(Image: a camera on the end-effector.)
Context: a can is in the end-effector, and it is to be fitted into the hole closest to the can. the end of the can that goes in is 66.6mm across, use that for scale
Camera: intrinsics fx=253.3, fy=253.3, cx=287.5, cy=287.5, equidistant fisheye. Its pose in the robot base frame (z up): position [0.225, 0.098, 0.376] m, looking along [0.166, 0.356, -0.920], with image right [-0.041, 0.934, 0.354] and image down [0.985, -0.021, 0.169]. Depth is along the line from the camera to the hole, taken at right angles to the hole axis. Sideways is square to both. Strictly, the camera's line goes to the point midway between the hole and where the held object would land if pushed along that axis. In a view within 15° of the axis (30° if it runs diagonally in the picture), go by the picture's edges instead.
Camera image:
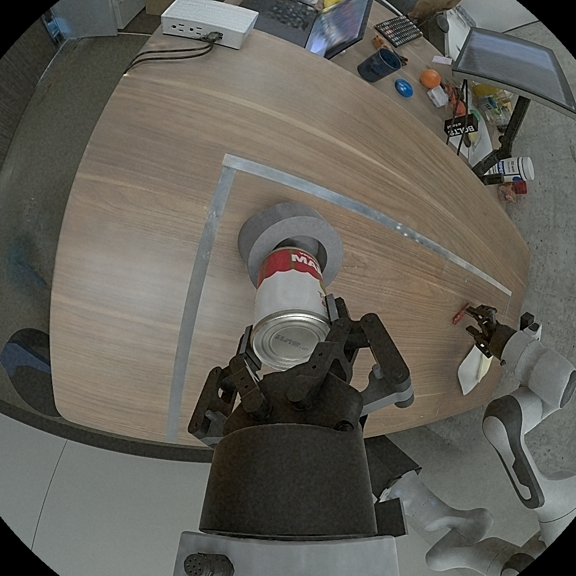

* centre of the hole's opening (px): (297, 263)
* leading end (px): (289, 273)
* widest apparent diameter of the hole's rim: 62 px
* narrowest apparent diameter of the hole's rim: 51 px
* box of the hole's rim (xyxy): [267, 235, 327, 288]
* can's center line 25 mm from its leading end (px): (290, 287)
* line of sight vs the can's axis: 33°
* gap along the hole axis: 8 mm
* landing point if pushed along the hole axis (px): (287, 270)

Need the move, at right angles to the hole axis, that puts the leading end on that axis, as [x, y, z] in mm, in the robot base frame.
[-7.8, 9.9, 4.6]

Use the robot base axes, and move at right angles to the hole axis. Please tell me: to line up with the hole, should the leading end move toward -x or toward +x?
-x

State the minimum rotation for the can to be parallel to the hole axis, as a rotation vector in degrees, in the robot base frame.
[-11, -1, 5]

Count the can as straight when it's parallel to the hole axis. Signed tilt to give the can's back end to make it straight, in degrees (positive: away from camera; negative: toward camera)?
+6°

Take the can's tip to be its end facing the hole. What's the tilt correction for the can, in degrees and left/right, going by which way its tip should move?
10° left

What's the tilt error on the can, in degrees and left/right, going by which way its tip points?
10° right
